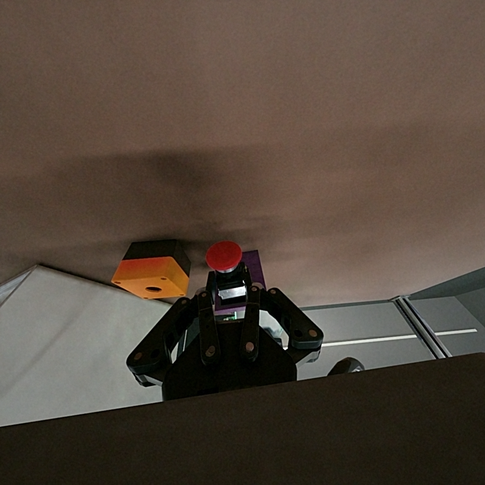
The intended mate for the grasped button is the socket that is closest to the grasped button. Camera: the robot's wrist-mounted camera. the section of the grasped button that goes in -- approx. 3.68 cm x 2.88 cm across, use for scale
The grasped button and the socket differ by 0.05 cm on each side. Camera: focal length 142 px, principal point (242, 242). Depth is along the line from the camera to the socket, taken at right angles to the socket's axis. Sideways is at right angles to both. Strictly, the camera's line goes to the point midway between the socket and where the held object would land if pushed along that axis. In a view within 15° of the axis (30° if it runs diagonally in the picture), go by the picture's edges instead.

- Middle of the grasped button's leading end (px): (233, 288)
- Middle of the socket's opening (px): (232, 293)
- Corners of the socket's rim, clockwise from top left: (220, 286), (243, 282), (245, 301), (220, 305)
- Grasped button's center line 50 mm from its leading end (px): (227, 267)
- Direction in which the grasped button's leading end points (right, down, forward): [0.09, 0.71, 0.70]
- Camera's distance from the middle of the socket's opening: 23.4 cm
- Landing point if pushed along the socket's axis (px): (235, 292)
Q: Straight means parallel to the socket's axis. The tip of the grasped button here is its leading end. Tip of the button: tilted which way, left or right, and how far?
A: 7° to the left
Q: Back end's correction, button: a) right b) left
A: b
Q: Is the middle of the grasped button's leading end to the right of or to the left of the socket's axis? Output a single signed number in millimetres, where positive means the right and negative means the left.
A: 4.4
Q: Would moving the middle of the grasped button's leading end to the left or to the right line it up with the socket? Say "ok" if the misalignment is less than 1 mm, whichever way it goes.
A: Left
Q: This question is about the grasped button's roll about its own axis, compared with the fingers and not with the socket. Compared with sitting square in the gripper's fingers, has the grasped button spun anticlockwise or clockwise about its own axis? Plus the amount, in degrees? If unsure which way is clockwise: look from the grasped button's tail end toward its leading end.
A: Anticlockwise, 3°
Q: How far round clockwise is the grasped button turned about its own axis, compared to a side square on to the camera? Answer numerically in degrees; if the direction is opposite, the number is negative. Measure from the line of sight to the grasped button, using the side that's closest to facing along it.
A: 8
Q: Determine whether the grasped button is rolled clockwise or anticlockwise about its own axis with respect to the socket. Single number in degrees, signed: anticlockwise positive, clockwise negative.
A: 3
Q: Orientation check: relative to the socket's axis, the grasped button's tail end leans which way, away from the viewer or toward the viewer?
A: Away
